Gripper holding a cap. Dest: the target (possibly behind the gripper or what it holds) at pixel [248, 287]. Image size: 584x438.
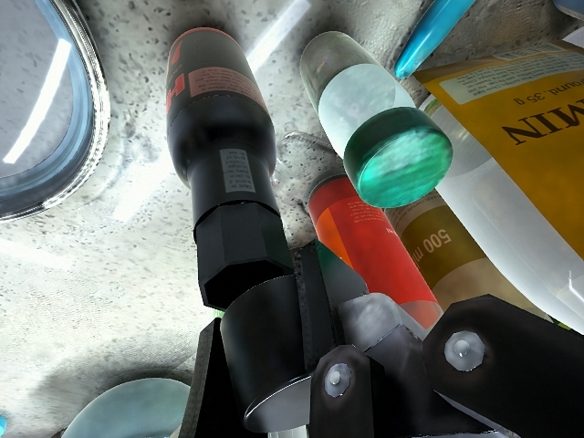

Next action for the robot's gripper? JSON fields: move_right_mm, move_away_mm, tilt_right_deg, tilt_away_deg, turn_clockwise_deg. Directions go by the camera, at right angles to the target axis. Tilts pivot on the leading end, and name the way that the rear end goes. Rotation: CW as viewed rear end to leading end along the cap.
{"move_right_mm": -7.4, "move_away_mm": -2.8, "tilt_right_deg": -5, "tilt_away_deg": 2, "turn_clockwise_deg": 0}
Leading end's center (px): (279, 313)
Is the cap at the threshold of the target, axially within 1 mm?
No
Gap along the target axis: 8.7 mm
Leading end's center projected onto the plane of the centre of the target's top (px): (273, 287)
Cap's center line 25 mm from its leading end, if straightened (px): (299, 407)
